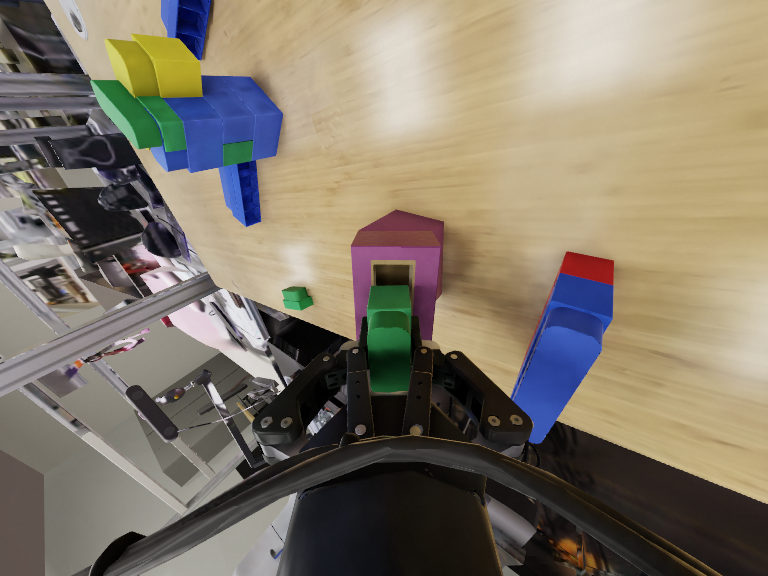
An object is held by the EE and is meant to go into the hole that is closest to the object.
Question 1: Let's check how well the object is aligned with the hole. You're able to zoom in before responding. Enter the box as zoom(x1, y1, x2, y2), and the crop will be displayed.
zoom(290, 220, 460, 390)
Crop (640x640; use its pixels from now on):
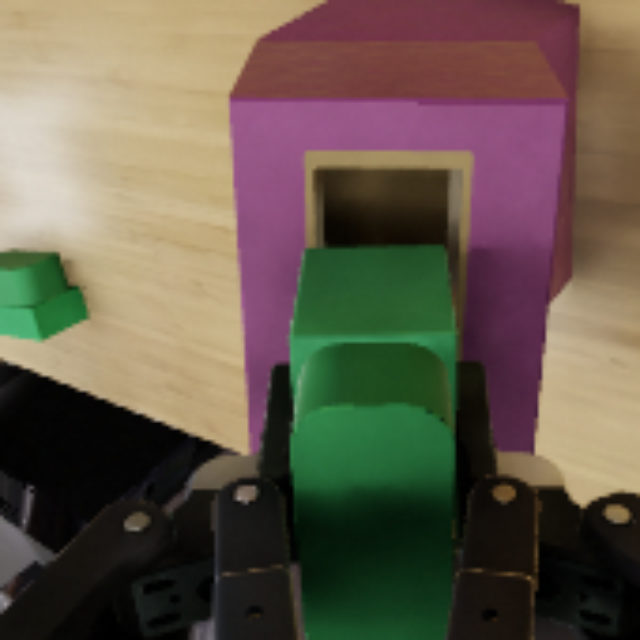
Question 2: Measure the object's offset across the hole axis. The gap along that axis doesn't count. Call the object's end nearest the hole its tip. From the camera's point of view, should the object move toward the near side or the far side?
Toward the near side.
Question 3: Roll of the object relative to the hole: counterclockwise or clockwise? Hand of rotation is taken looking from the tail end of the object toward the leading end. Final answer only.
counterclockwise
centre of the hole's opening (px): (386, 298)
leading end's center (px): (377, 368)
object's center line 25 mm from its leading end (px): (376, 432)
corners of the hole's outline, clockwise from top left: (313, 167), (463, 168), (450, 415), (318, 413)
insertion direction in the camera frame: [0.02, -0.44, 0.90]
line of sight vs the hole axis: 28.7 degrees
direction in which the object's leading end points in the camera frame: [0.03, -0.44, 0.90]
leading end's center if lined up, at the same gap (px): (386, 305)
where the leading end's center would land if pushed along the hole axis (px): (377, 361)
